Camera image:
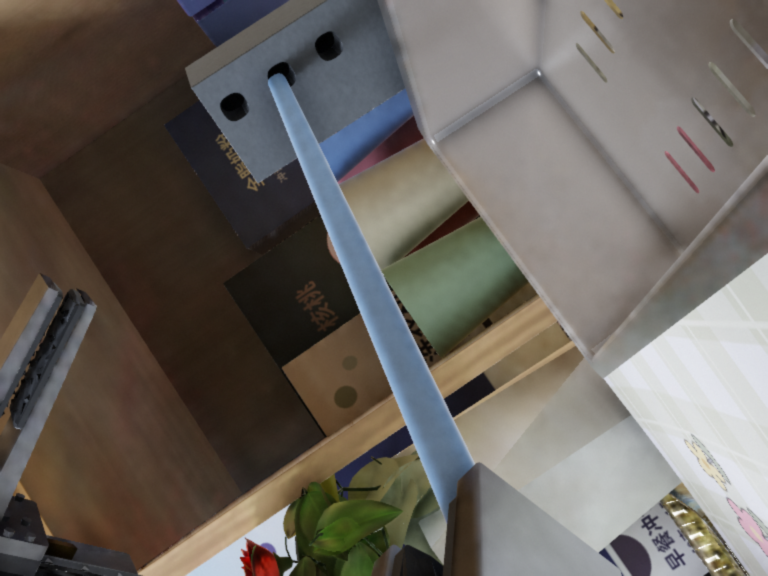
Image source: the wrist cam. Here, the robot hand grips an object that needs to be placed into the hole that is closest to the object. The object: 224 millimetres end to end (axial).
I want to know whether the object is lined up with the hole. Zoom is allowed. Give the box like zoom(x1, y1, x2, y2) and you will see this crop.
zoom(220, 20, 320, 120)
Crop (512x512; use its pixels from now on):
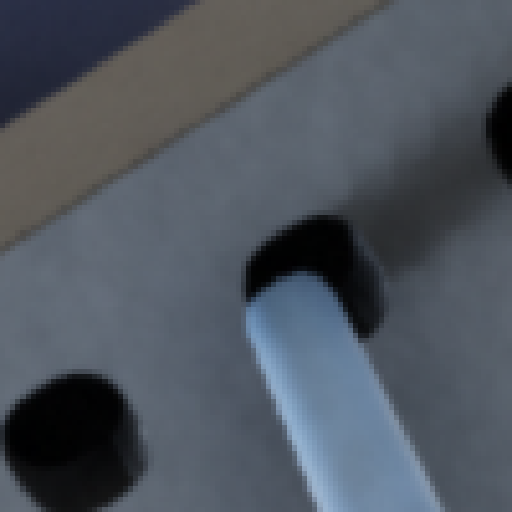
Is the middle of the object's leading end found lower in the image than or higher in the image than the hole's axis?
Lower
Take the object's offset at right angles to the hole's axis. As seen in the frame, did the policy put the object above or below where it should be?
Below
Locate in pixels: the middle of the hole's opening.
(317, 290)
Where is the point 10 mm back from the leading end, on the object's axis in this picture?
(329, 395)
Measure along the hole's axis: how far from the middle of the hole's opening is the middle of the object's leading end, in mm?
1.6 mm
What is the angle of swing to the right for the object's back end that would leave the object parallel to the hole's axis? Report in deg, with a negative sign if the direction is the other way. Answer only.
-1
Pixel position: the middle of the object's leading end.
(292, 313)
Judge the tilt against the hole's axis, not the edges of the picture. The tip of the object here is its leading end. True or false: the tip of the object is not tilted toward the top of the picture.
False
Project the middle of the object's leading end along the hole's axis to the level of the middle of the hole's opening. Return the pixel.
(287, 306)
